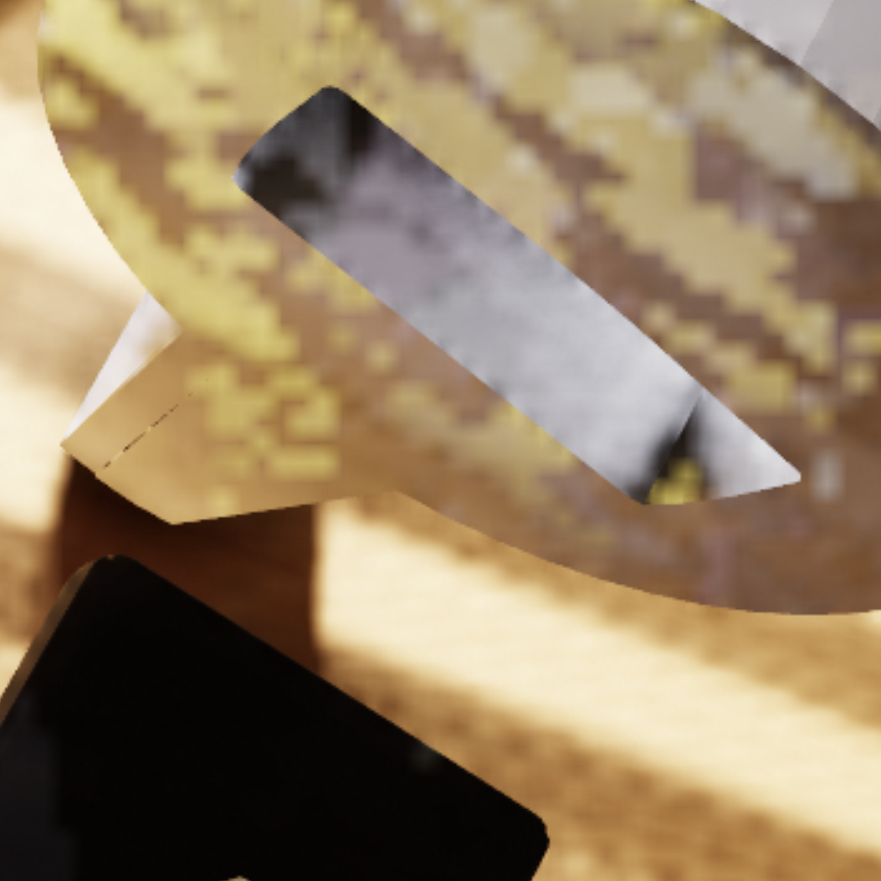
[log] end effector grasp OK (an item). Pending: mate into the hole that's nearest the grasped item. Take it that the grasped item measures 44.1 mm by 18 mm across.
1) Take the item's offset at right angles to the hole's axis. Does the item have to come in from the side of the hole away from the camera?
Yes

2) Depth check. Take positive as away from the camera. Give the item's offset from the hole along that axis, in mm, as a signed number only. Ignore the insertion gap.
+17.2

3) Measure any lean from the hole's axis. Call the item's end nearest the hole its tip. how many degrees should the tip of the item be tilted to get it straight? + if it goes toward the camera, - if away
-5°

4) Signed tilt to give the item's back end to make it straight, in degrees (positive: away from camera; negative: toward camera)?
-5°

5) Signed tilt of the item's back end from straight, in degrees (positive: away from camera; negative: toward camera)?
+5°
